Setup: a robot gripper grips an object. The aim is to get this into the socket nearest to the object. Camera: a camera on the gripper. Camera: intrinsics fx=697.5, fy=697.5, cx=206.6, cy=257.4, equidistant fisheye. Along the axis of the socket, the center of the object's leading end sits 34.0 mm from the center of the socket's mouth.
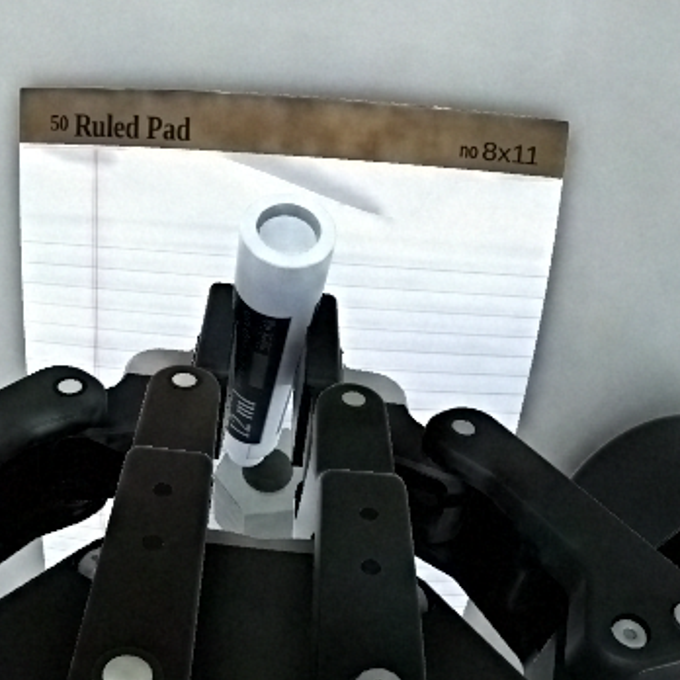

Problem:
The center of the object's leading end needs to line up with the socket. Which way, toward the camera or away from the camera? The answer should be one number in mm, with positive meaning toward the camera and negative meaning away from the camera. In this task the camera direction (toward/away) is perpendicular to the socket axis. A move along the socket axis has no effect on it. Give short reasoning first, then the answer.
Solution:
Leading end at (246, 448), socket at (267, 469)
Gap along the axis ≈ 34.0 mm
Pushed straight in, it lands at (243, 494)
Its miss has a component of 27.0 px toward the camera
Scale that way ≈ 2.56 px/mm
Offset = 27.0 / 2.56 = 10.5 mm
Answer: -10.5
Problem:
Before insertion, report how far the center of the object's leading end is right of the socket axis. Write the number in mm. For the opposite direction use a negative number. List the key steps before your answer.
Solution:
Leading end at (246, 448), socket at (267, 469)
Gap along the axis ≈ 34.0 mm
Pushed straight in, it lands at (243, 494)
Its miss has a component of 21.4 px left
Scale that way ≈ 2.88 px/mm
Offset = 21.4 / 2.88 = 7.4 mm
Answer: -7.4
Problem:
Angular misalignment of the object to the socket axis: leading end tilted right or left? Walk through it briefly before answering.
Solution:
Leading end at (246, 448)
50 mm back along its center line: (262, 371)
If it were straight, that would be at (252, 351)
The difference has a component of 11.1 px right
At about 4.12 px/mm, that's 11.1 / 4.12 = 2.7 mm
Its rear end leans asin(2.7 / 50) = 3° that way, so its leading end points left
Answer: Left
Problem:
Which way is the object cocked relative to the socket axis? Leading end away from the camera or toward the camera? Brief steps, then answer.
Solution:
Leading end at (246, 448)
50 mm back along its center line: (262, 371)
If it were straight, that would be at (252, 351)
The difference has a component of 18.4 px toward the camera
At about 3.35 px/mm, that's 18.4 / 3.35 = 5.5 mm
Its rear end leans asin(5.5 / 50) = 6° that way, so its leading end points away from the camera
Answer: Away
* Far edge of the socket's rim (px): (269, 447)
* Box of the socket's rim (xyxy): [242, 447, 293, 492]
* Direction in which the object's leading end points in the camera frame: [-0.02, 0.61, 0.80]
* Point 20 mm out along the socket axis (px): (271, 442)
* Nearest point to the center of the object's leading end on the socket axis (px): (273, 420)
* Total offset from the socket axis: 12.9 mm
